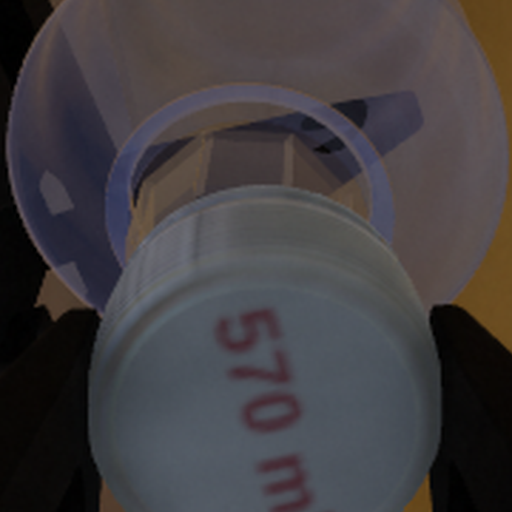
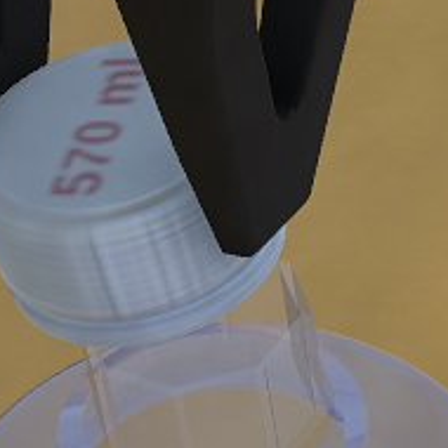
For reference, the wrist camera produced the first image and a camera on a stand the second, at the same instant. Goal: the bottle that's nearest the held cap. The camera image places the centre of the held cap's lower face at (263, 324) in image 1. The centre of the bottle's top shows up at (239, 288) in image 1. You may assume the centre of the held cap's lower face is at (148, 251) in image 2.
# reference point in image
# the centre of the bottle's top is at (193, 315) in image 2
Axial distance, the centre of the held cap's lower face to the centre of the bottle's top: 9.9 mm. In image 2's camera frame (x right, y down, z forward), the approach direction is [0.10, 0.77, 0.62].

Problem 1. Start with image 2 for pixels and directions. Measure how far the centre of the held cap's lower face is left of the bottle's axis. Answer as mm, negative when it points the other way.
3.7
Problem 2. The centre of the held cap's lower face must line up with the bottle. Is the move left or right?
Right
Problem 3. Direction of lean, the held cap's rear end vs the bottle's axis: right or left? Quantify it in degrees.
6° left
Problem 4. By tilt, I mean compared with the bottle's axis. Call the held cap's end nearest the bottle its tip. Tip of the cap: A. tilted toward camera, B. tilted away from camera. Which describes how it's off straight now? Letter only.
B
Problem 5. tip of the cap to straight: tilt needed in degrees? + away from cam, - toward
-2°
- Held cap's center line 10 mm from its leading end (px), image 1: (264, 375)
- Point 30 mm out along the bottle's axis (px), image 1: (218, 468)
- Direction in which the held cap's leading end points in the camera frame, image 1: [-0.03, -0.27, 0.96]
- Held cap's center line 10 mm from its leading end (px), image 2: (126, 184)
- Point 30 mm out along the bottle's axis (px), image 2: (154, 102)
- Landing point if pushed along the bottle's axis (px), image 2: (161, 319)
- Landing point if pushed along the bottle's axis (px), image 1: (267, 275)
